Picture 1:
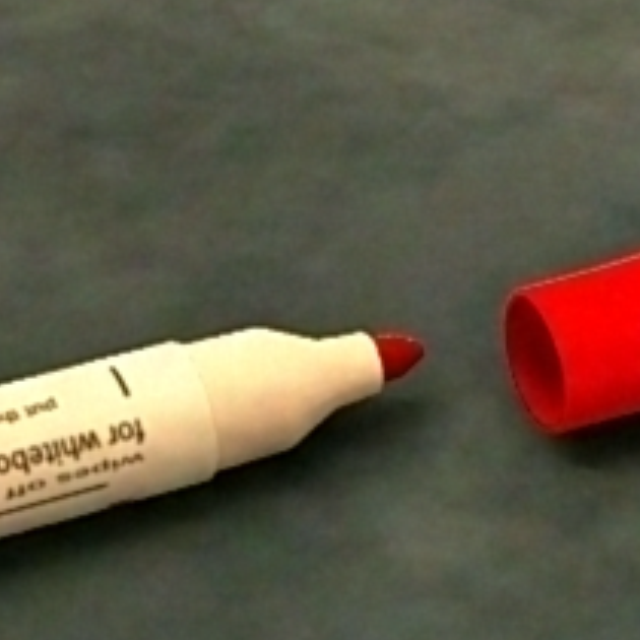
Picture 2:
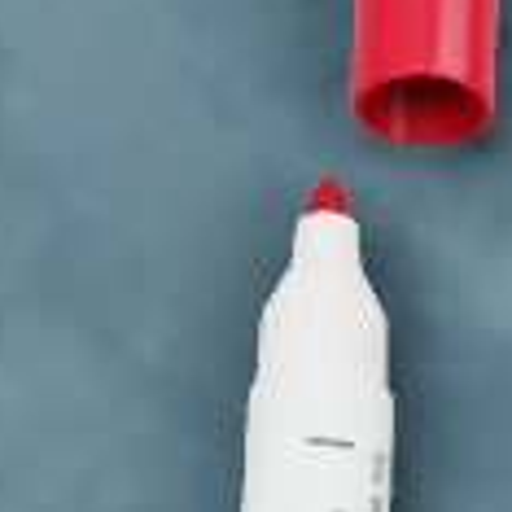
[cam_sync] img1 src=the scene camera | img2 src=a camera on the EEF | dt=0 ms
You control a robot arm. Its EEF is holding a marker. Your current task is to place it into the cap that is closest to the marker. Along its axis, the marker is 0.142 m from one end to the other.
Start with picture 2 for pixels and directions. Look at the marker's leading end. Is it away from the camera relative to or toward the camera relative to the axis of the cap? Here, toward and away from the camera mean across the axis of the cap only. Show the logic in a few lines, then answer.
Picture 2: leading end at (329, 180), cap at (422, 110)
Picture 1: leading end at (421, 349), cap at (534, 362)
Let g be the gap along the axis, d the offset away from picture 2's camera, and s the offset to the right in picture 2
s ≈ -9.6 mm
In picture 2 it looks 8.0 mm out along the axis: 0.84 g + 0.55 d + 0.02 s = 8.0
In picture 1 it looks -4.4 mm across the axis (down is positive): 0.79 d + 0.62 s = -4.4
Solving: g = 8.5 mm, d = 2.0 mm
Answer: Away

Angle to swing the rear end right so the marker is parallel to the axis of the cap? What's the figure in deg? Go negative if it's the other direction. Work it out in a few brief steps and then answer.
Leading end at (329, 180)
30 mm back along its center line: (319, 433)
If it were straight, that would be at (312, 435)
The difference has a component of 7.1 px right
At about 9.94 px/mm, that's 7.1 / 9.94 = 0.7 mm
Its rear end leans asin(0.7 / 30) = 1° that way, so its leading end points left
Answer: -1

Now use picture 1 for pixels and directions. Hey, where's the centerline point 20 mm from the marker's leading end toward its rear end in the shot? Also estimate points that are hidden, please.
(245, 396)

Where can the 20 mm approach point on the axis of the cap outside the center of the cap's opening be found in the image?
(357, 410)

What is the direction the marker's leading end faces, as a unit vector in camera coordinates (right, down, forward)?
[0.88, -0.25, 0.41]

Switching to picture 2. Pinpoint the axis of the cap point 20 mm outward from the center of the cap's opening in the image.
(415, 270)

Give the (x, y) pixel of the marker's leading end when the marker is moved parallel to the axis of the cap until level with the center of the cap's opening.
(333, 114)

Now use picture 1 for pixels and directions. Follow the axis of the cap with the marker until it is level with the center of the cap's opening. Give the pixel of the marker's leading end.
(494, 329)

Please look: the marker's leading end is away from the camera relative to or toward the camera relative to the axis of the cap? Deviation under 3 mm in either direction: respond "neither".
Away

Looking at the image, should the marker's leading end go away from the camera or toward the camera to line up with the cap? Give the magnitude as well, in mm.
8.7 mm toward
